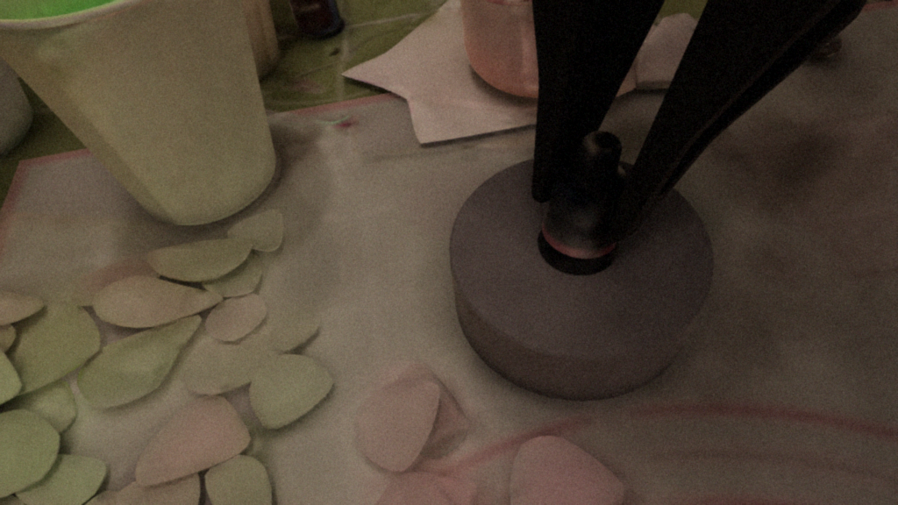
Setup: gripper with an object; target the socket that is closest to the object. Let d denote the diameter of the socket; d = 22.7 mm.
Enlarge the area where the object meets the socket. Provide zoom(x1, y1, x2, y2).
zoom(480, 100, 700, 320)
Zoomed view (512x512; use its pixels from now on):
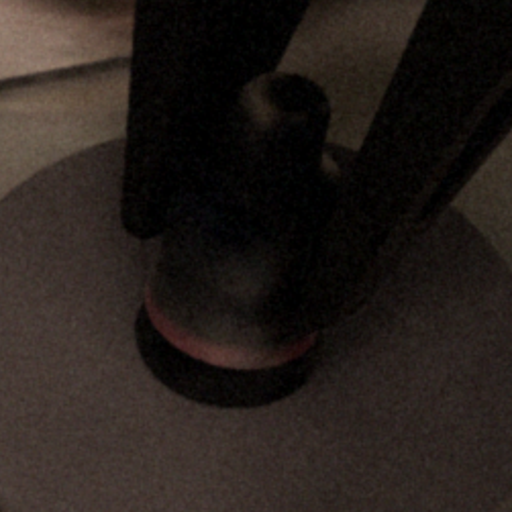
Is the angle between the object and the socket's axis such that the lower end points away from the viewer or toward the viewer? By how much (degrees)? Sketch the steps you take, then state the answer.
Lower end at [230, 311]
30 mm back along its center line: [285, 102]
If it were straight, that would be at [257, 130]
The difference has a component of 34.6 px away from the viewer
At about 6.63 px/mm, that's 34.6 / 6.63 = 5.2 mm
Its rear end leans asin(5.2 / 30) = 10° that way, so its lower end points toward the viewer
So: toward, 10 deg
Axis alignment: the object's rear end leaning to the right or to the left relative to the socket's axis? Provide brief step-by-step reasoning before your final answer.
Lower end at [230, 311]
30 mm back along its center line: [285, 102]
If it were straight, that would be at [257, 130]
The difference has a component of 24.1 px to the right
At about 9.74 px/mm, that's 24.1 / 9.74 = 2.5 mm
Its rear end leans asin(2.5 / 30) = 5° that way, so its lower end points to the left
So: right
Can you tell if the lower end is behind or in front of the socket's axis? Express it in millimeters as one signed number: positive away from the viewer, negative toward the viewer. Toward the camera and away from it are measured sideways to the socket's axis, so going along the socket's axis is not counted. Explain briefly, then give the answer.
Lower end at [230, 311], socket at [228, 332]
Gap along the axis ≈ 3.6 mm
Pushed straight in, it lands at [228, 330]
Its miss has a component of 2.2 px away from the viewer
Scale that way ≈ 6.41 px/mm
Offset = 2.2 / 6.41 = 0.3 mm
So: 0.3
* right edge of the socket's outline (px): [324, 345]
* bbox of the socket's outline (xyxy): [135, 261, 323, 408]
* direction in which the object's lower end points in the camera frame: [-0.05, 0.72, 0.69]
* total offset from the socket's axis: 0.4 mm
